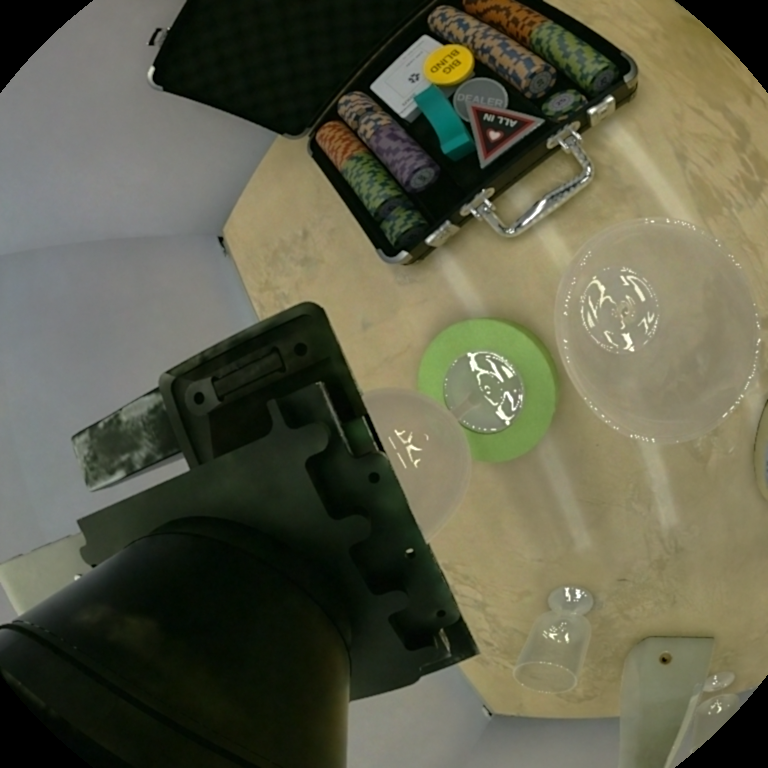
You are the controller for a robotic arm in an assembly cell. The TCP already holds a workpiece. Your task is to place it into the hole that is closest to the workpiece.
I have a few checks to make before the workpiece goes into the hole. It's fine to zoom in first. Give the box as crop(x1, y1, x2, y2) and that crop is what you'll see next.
crop(330, 270, 590, 530)
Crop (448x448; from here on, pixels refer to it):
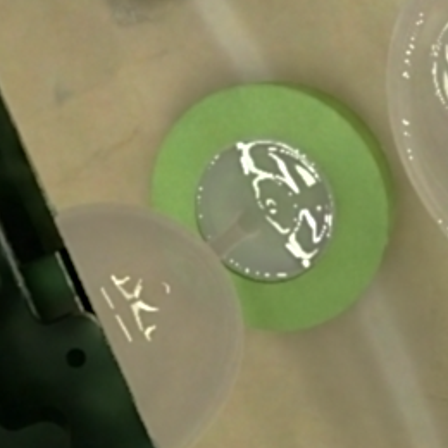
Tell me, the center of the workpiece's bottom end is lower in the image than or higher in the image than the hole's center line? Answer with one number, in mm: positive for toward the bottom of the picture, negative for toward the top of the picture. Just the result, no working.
-6
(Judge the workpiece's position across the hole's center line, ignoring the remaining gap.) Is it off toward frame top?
Yes
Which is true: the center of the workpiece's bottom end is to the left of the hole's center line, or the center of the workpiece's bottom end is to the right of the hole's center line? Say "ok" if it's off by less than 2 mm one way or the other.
right
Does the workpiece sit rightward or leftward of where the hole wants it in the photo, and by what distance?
Rightward, 4 mm
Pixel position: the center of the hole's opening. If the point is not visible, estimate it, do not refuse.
(260, 214)
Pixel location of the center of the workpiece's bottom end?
(264, 208)
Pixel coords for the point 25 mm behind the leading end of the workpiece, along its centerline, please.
(246, 223)
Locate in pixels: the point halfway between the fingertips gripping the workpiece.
(62, 353)
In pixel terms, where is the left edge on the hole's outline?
(194, 201)
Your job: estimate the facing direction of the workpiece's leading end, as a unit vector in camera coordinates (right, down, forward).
[0.57, -0.25, 0.78]
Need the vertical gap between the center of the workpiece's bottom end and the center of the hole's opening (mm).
7
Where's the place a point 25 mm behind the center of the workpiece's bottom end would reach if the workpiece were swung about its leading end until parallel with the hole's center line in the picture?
(245, 223)
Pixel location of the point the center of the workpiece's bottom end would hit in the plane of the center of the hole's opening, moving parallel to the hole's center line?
(269, 205)
